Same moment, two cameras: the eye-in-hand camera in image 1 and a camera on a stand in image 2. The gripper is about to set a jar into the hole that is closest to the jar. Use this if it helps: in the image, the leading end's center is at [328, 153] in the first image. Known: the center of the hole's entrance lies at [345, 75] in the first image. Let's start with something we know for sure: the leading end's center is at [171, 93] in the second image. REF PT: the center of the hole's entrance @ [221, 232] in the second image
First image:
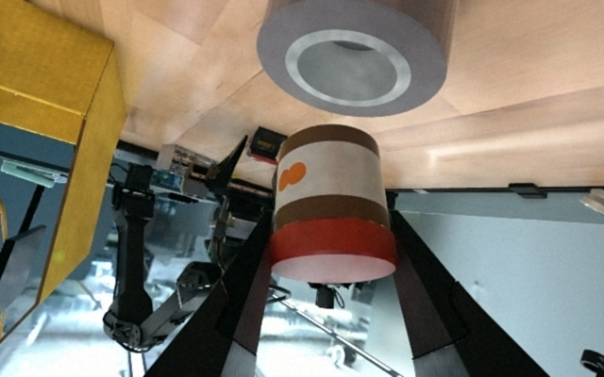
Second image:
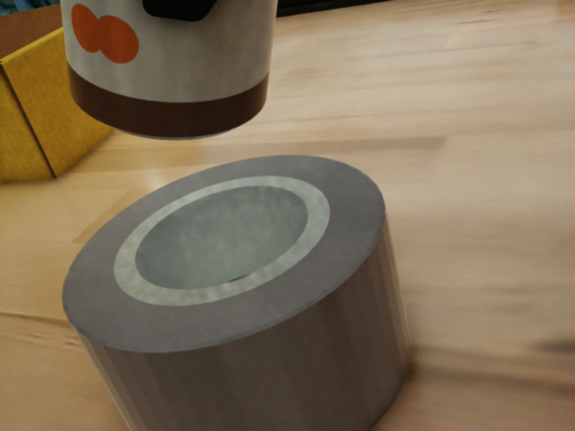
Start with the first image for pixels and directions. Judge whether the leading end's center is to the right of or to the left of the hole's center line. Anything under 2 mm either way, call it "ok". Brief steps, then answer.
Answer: Leading end at [328, 153], hole at [345, 75]
Gap along the axis ≈ 39.3 mm
Pushed straight in, it lands at [346, 75]
Its miss has a component of 0.7 px to the right
Scale that way ≈ 2.13 px/mm
Offset = 0.7 / 2.13 = 0.3 mm
So: ok

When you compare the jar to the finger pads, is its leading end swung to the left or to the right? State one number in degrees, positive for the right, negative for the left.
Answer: 0

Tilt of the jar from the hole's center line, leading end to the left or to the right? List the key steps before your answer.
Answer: Leading end at [328, 153]
50 mm back along its center line: [332, 265]
If it were straight, that would be at [302, 265]
The difference has a component of 27.0 px to the right
At about 2.56 px/mm, that's 27.0 / 2.56 = 10.5 mm
Its tail end leans asin(10.5 / 50) = 12° that way, so its leading end points to the left
So: left

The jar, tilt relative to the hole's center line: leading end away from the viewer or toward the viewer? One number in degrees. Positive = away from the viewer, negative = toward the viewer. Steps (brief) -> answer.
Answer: If it were straight, the jar would be seen about 73° from end-on
It's seen about 55° from end-on
Its tail end leans 73 - 55 = 18° toward the viewer, so its leading end points away from the viewer
So: 18
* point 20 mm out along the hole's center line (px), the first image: [336, 114]
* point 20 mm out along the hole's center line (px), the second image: [197, 165]
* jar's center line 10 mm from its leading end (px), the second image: [171, 52]
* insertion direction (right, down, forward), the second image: [0.24, 0.83, 0.50]
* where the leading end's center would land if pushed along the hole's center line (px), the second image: [221, 232]
